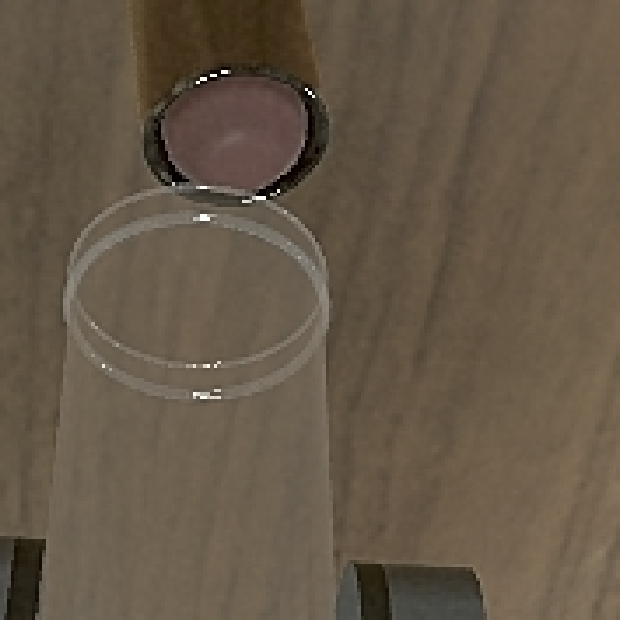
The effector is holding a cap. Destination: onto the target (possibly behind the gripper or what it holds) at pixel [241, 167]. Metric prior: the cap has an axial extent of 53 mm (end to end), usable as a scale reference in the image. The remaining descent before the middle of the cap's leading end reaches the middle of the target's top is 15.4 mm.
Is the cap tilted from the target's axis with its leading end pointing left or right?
Right
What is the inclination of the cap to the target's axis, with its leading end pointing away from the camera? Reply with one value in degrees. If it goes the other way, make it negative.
1
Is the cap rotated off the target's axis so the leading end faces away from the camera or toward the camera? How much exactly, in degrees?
Away, 1 degree
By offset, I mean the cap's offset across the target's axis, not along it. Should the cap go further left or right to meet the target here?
right
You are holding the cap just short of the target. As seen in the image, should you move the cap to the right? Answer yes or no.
Yes
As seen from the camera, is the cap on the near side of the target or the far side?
near
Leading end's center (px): (197, 278)
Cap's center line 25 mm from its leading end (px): (188, 588)
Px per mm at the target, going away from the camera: 9.4
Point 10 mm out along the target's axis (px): (256, 260)
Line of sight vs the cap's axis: 46 degrees
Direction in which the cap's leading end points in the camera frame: [0.03, -0.59, 0.80]
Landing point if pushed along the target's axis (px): (179, 129)
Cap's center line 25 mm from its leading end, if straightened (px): (236, 590)
